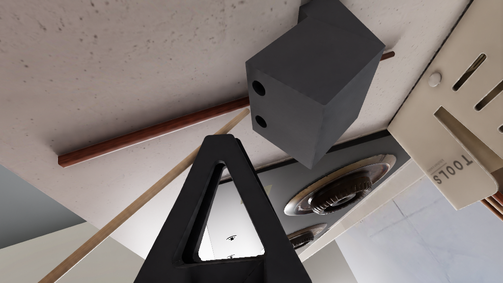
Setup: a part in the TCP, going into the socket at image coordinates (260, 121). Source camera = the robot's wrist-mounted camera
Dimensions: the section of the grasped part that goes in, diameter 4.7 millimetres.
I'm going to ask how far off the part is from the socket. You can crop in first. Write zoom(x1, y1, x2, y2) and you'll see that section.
zoom(200, 60, 300, 160)
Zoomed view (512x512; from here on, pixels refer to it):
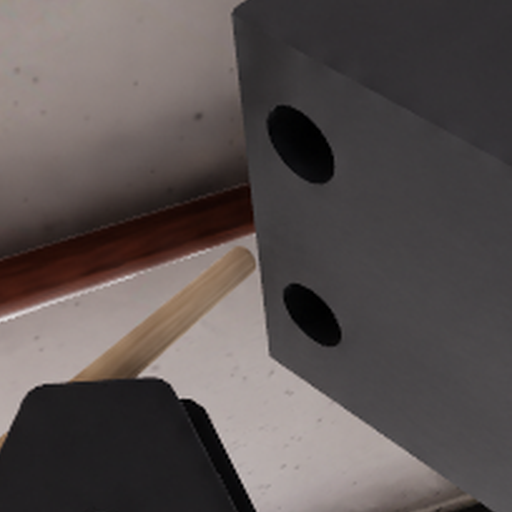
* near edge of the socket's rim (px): (326, 304)
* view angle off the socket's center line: 63°
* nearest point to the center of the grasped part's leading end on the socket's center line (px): (284, 339)
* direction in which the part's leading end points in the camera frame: [0.72, -0.65, 0.25]
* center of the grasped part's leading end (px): (248, 255)
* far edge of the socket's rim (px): (297, 326)
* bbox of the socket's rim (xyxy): [282, 283, 341, 346]
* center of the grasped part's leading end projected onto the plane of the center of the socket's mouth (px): (277, 231)

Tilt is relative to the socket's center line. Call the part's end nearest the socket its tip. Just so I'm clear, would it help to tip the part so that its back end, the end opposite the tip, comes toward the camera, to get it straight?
Yes

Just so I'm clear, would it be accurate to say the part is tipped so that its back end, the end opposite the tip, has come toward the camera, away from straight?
No
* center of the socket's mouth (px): (311, 315)

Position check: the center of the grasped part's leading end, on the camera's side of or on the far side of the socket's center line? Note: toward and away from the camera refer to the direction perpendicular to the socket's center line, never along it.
camera's side

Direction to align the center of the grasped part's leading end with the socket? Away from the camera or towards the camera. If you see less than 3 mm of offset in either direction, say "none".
away
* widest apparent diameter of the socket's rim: 79 px
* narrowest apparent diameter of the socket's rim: 36 px
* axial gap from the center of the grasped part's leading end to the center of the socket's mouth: 4.6 mm
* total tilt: 8°
